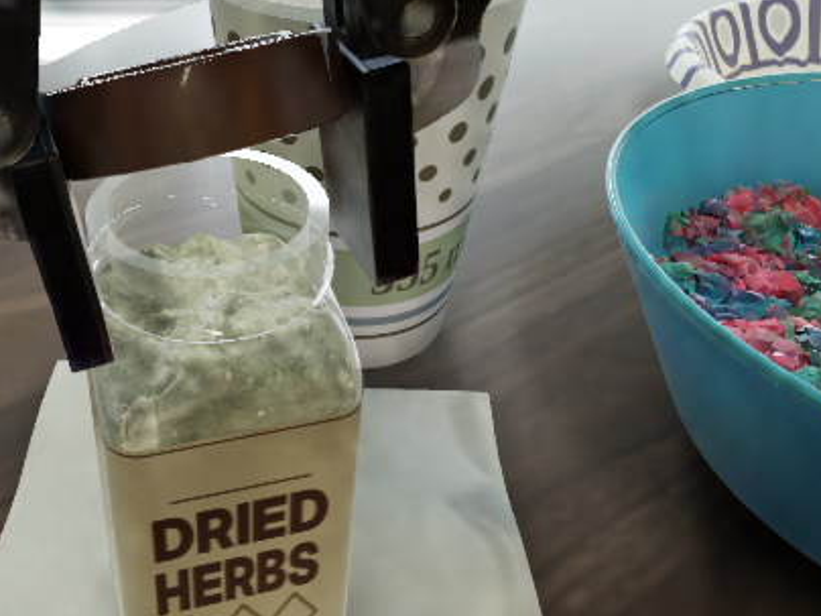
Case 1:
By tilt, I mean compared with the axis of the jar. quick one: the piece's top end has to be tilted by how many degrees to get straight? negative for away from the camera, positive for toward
+22°

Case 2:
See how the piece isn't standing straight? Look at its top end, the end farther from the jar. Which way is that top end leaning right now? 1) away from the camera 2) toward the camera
1

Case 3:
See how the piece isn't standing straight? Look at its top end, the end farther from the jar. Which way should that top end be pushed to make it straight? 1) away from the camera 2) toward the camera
2

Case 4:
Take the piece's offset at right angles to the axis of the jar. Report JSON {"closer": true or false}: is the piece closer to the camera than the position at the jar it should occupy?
{"closer": true}

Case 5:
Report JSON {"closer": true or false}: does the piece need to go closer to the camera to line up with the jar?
{"closer": false}

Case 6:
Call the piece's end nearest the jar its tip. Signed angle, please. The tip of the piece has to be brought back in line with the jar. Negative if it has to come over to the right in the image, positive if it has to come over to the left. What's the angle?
11°

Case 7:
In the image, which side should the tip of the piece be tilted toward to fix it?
Left
